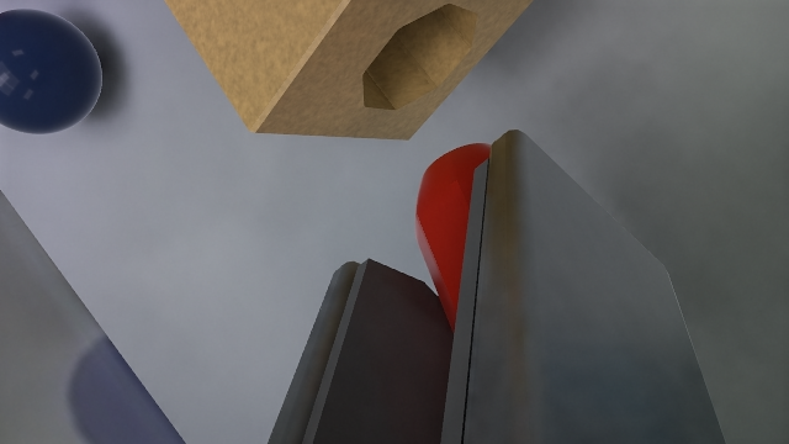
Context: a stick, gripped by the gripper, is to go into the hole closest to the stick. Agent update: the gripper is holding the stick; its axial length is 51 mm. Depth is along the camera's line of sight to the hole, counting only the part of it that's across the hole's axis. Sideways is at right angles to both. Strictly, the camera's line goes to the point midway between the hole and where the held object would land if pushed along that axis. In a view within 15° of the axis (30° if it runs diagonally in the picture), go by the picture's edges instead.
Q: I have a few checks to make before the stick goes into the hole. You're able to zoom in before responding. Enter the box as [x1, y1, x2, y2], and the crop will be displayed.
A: [250, 0, 590, 340]
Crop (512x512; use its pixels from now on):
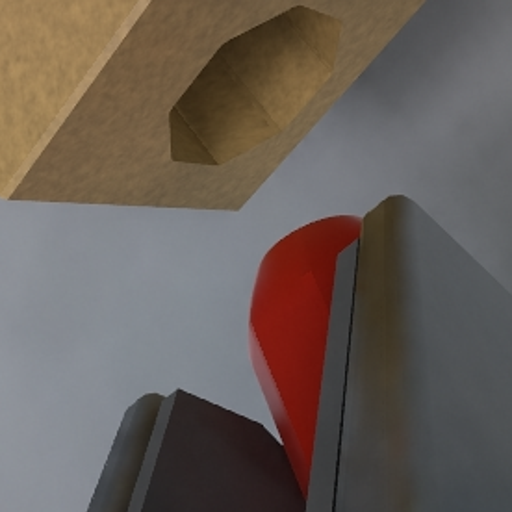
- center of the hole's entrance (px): [255, 91]
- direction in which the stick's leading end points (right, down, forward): [-0.32, -0.84, 0.44]
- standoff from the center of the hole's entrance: 15 mm
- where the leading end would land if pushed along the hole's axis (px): [224, 133]

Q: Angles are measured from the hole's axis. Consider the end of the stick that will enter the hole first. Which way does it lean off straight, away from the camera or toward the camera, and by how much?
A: Away from the camera, 10°

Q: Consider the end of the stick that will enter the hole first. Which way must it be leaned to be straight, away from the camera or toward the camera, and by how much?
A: Toward the camera, 10°

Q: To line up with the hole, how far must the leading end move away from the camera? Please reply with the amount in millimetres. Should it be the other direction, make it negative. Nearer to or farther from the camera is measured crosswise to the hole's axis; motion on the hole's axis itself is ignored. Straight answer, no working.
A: -2

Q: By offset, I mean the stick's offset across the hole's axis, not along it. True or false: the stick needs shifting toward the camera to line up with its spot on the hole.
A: True

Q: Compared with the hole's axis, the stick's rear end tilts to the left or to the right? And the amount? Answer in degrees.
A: 11° left

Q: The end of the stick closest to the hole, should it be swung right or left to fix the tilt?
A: It should be swung left.
